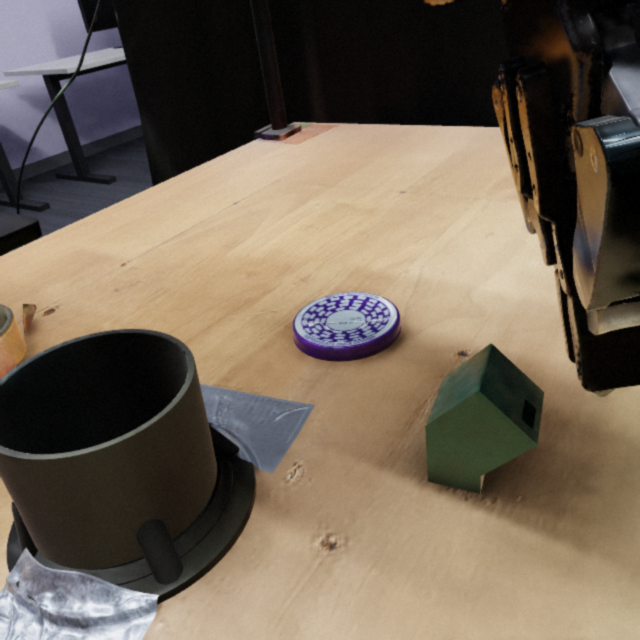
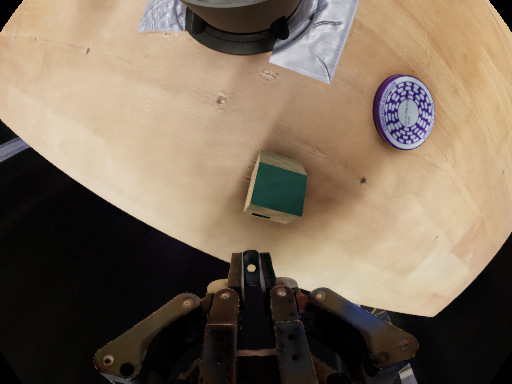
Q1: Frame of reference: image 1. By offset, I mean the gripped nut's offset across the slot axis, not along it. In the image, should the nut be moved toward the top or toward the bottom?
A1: Top
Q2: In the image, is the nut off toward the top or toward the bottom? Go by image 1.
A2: Bottom
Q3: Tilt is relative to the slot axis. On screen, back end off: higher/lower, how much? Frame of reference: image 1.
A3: Higher, 8.2°
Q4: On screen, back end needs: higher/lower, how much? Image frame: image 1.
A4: Lower, 8.2°
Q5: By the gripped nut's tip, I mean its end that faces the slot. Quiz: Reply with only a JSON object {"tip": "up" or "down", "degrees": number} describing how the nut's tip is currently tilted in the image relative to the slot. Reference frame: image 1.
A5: {"tip": "down", "degrees": 8.2}
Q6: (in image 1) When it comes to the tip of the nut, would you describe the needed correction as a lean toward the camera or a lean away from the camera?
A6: Away
